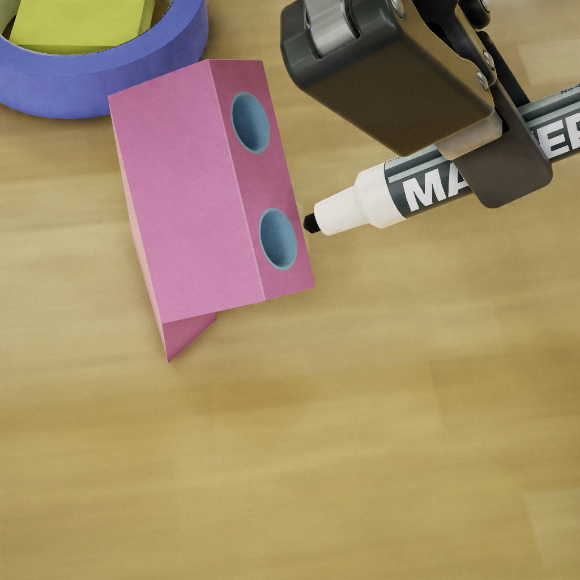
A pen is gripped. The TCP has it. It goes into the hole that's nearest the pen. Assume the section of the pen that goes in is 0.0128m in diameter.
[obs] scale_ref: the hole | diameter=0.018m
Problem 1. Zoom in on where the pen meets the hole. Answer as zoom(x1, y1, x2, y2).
zoom(180, 90, 500, 410)
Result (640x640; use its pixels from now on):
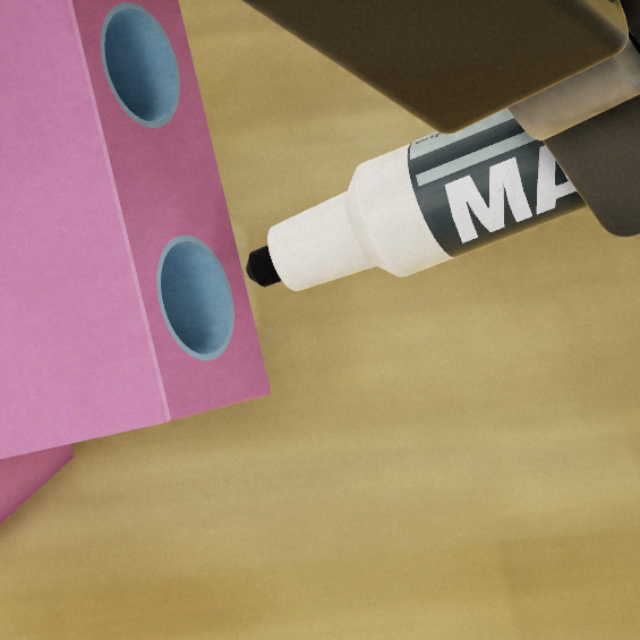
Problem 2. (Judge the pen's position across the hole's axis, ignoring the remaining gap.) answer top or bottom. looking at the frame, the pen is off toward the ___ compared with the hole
top
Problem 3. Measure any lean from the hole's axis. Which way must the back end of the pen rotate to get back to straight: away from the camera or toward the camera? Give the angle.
Toward the camera, 13°
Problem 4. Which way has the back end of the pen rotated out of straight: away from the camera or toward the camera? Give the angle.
Away from the camera, 13°
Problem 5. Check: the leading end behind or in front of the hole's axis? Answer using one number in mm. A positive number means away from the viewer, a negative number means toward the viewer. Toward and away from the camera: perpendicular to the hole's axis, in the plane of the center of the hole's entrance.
-4.0
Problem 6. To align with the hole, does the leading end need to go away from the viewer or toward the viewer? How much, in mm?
4.0 mm away
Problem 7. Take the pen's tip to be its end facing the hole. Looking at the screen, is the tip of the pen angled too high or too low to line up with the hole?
Too low
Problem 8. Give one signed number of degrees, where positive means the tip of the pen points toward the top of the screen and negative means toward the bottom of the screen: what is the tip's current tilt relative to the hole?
-7
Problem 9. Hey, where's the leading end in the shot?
(249, 272)
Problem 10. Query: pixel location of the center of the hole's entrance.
(196, 297)
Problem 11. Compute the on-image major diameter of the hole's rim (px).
116
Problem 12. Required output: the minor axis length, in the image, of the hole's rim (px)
65
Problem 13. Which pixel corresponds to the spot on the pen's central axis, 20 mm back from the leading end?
(367, 226)
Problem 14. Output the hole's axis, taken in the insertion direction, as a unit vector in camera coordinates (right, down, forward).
[-0.80, 0.18, 0.57]
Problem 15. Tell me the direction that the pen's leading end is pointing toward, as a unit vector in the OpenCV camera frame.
[-0.87, 0.32, 0.37]
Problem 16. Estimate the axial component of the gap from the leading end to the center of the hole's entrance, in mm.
13.5
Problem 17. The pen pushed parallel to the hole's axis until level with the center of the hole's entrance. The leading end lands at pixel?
(179, 290)
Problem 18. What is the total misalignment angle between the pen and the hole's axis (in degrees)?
14
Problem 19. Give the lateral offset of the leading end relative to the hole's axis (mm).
4.4
